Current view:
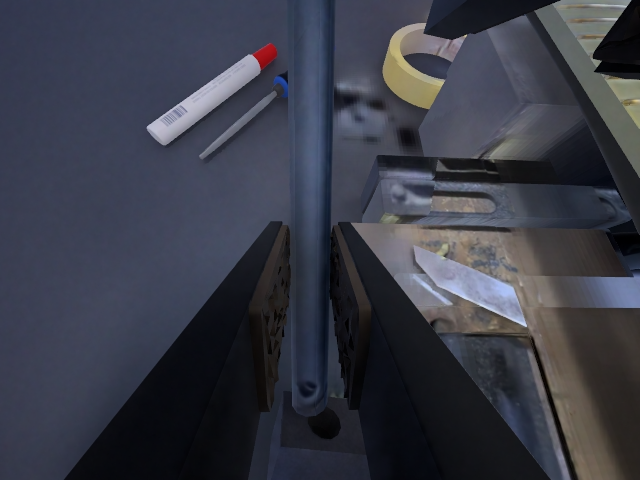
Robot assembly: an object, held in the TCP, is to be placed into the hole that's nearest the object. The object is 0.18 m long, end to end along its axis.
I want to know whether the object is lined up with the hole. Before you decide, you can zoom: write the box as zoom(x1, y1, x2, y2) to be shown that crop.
zoom(180, 250, 410, 480)
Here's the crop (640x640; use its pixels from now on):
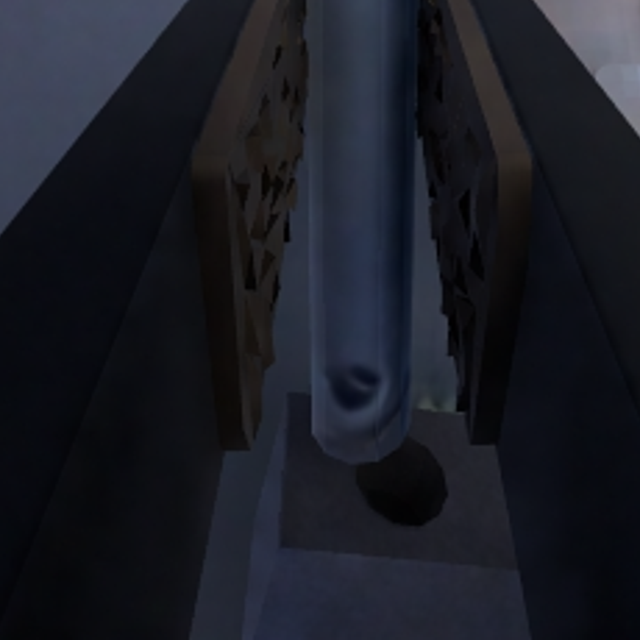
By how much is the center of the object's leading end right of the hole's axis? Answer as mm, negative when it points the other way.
-8.0
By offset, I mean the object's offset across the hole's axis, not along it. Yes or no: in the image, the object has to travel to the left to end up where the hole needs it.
No
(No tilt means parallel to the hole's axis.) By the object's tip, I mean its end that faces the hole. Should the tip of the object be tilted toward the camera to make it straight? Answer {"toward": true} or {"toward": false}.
{"toward": true}
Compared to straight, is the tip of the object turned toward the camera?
No
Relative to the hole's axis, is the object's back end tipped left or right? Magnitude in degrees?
13° left
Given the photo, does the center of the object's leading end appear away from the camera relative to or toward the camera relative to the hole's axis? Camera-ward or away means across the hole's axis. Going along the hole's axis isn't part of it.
toward
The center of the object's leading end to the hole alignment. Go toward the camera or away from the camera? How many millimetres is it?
6.9 mm away
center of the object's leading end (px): x=360, y=417
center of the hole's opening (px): x=400, y=476
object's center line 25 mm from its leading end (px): x=361, y=259
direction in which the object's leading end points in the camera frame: [-0.01, 0.98, 0.18]
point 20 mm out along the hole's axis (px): x=434, y=363
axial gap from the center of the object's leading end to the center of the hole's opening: 13.0 mm
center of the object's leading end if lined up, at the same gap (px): x=422, y=403
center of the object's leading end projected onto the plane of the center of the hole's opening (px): x=338, y=493
